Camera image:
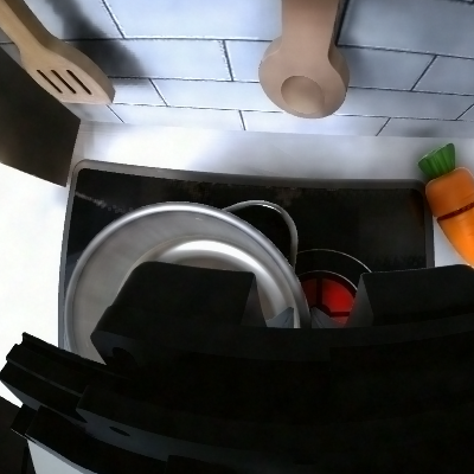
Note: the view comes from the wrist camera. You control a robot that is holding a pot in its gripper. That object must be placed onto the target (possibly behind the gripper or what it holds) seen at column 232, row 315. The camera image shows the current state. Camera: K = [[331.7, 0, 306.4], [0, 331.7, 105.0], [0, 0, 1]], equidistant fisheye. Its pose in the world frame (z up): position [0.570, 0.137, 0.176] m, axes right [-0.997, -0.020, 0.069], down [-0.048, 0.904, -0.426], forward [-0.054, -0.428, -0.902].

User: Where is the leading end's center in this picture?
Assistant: [203, 325]
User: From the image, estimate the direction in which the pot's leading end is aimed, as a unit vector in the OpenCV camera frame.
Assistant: [-0.02, 0.60, 0.80]
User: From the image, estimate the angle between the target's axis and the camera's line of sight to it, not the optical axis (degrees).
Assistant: 14
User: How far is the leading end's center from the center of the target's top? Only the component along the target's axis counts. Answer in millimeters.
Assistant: Hard to tell from nearly end-on: probably 18 to 42 mm. A look from the side would help.
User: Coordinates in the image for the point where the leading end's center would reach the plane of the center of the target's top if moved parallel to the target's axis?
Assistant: [212, 317]
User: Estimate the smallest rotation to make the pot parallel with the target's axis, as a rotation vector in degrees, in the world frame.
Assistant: [-12, -3, 0]
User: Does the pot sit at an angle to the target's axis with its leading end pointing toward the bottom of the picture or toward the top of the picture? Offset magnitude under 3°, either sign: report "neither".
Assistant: Down
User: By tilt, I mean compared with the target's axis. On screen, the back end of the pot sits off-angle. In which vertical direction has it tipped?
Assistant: Up
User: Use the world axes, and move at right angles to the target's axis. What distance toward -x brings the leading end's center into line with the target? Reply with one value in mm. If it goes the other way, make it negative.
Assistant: 13.2
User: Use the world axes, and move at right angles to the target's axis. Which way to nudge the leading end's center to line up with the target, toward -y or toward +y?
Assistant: -y
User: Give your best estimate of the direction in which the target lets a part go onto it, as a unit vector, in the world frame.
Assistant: [0.00, 0.00, -1.00]
